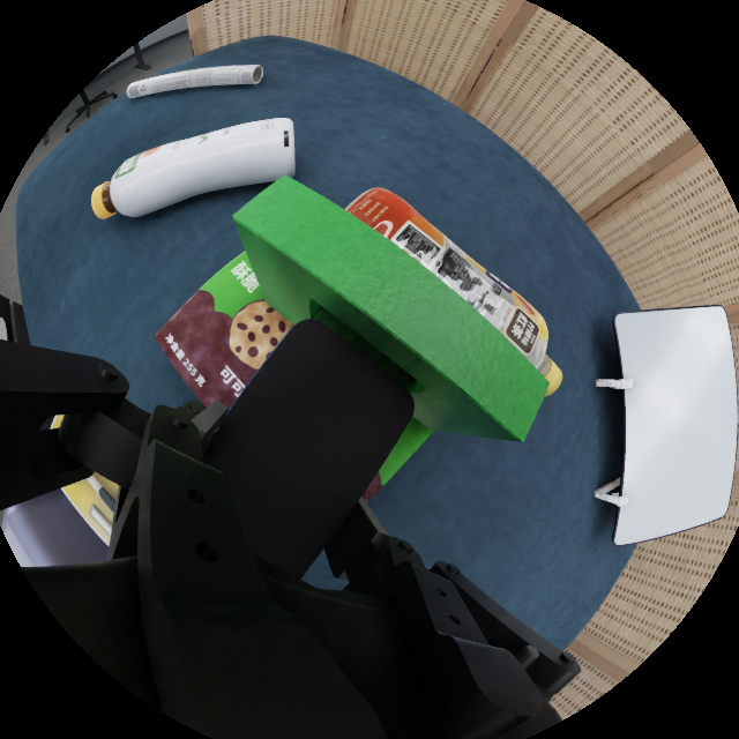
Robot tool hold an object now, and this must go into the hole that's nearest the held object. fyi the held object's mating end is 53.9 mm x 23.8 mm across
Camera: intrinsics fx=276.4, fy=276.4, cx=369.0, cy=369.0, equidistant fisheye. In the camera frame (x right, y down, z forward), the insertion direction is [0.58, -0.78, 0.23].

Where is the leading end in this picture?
(359, 358)
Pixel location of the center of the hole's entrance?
(364, 350)
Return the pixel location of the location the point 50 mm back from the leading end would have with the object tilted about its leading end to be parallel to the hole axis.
(278, 465)
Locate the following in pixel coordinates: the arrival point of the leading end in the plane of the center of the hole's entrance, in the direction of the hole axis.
(366, 349)
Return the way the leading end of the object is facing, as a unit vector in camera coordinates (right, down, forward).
[0.55, -0.80, 0.24]
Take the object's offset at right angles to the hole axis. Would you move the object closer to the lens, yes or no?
No
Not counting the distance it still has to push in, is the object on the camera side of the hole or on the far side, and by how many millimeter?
On the camera side, 3.4 mm.
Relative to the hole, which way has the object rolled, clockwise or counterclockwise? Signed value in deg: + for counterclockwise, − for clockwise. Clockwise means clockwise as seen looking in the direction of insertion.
-13
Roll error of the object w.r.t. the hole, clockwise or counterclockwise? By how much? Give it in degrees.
clockwise, 13°
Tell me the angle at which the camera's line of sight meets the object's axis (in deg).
75°
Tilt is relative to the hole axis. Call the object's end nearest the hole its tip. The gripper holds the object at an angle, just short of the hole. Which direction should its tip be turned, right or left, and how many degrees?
Right, 2 degrees
